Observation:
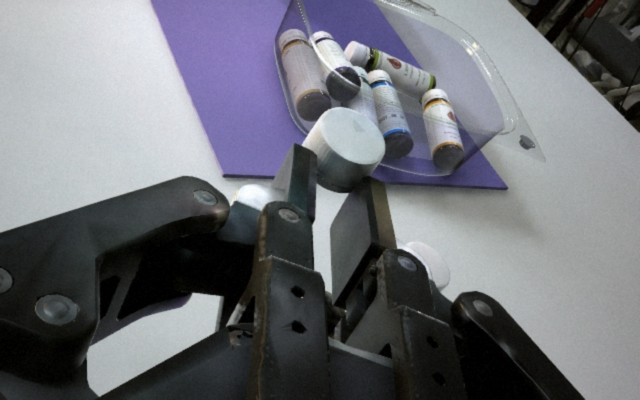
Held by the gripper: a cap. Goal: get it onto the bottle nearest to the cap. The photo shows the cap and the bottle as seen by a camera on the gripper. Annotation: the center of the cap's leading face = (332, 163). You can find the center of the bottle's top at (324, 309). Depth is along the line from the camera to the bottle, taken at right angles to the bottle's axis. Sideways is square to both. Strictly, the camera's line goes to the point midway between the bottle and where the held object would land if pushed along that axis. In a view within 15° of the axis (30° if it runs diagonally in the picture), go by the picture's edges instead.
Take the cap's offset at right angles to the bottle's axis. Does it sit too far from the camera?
Yes.
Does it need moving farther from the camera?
No.
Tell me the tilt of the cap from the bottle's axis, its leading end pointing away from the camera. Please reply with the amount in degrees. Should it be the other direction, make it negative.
9
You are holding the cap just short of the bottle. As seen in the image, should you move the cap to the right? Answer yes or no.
Yes
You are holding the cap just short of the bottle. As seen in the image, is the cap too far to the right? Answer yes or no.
No
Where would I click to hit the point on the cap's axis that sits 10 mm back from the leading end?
(347, 142)
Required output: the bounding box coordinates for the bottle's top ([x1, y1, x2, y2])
[302, 288, 346, 332]
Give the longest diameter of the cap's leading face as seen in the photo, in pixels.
72
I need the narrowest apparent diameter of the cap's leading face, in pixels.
49
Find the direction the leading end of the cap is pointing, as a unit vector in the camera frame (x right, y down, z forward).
[-0.42, 0.56, 0.72]
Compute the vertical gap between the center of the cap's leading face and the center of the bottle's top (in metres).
0.0388
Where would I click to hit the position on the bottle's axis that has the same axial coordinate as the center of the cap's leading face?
(390, 234)
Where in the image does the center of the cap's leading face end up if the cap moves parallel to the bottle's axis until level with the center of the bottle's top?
(275, 243)
